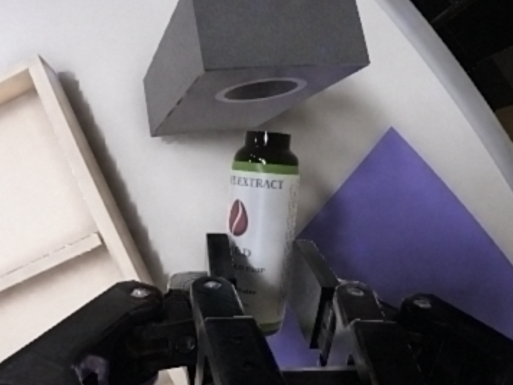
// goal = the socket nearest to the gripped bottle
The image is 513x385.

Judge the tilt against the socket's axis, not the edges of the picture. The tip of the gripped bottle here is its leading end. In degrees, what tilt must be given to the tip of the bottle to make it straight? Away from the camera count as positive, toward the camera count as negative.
+5°
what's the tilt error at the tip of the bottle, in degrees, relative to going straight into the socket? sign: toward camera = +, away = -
+5°
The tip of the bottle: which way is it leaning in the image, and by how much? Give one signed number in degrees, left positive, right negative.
-13°
